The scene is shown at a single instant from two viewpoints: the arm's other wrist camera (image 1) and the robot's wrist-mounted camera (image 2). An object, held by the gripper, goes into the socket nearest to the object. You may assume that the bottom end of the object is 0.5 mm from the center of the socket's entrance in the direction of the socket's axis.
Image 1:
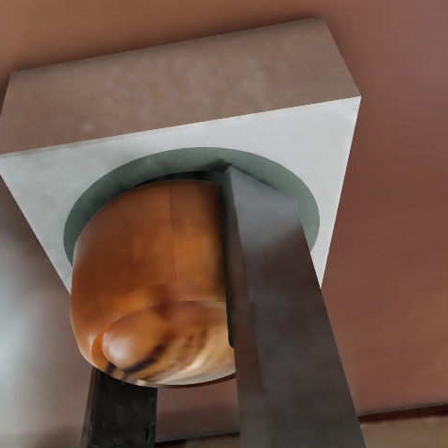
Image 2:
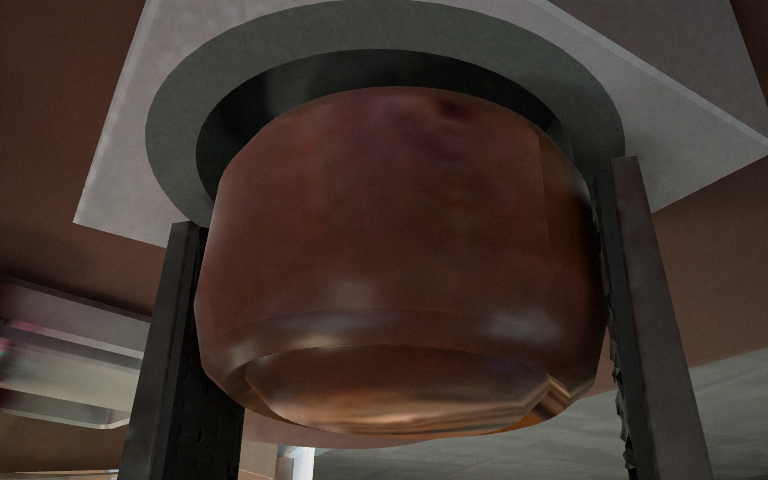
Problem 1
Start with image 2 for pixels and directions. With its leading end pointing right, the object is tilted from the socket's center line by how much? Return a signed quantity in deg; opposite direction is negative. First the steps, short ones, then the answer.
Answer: Leading end at (402,201)
30 mm back along its center line: (397,350)
If it were straight, that would be at (399,350)
The difference has a component of 2.5 px left
At about 5.93 px/mm, that's 2.5 / 5.93 = 0.4 mm
Its rear end leans asin(0.4 / 30) = 1° that way, so its leading end points right
So: 1
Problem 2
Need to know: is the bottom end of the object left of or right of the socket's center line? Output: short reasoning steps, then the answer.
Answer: Leading end at (402,201), socket at (383,187)
Gap along the axis ≈ 0.5 mm
Pushed straight in, it lands at (402,199)
Its miss has a component of 18.8 px right
Scale that way ≈ 5.25 px/mm
Offset = 18.8 / 5.25 = 3.6 mm
So: Right
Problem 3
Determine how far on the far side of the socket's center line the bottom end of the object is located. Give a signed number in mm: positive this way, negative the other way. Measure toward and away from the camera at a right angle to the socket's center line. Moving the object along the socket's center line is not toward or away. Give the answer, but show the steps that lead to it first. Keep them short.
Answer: Image 2: leading end at (402,201), socket at (383,187)
Image 1: leading end at (175,248), socket at (190,247)
Let g be the gap along the axis, d the offset away from image 2's camera, and s the offset to the right in image 2
s ≈ 3.6 mm
In image 2 it looks 2.5 mm out along the axis: 0.83 g + 0.56 d - 0.01 s = 2.5
In image 1 it looks -0.2 mm out along the axis: 0.78 g - 0.51 d + 0.35 s = -0.2
Solving: g = 0.6 mm, d = 3.7 mm
So: 3.7
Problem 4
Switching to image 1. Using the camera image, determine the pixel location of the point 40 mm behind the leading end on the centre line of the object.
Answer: (185,355)
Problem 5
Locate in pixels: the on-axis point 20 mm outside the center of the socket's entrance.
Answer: (195,296)
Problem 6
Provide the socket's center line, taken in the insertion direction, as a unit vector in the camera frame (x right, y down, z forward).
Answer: [-0.04, -0.81, 0.59]
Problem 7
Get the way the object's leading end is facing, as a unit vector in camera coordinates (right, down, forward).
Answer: [-0.05, -0.80, 0.59]
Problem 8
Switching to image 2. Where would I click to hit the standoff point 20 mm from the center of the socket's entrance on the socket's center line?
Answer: (380,284)
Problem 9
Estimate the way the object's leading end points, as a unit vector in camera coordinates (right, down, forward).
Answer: [0.04, -0.87, 0.49]
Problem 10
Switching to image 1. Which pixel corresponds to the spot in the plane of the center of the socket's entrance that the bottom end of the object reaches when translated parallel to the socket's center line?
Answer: (175,246)
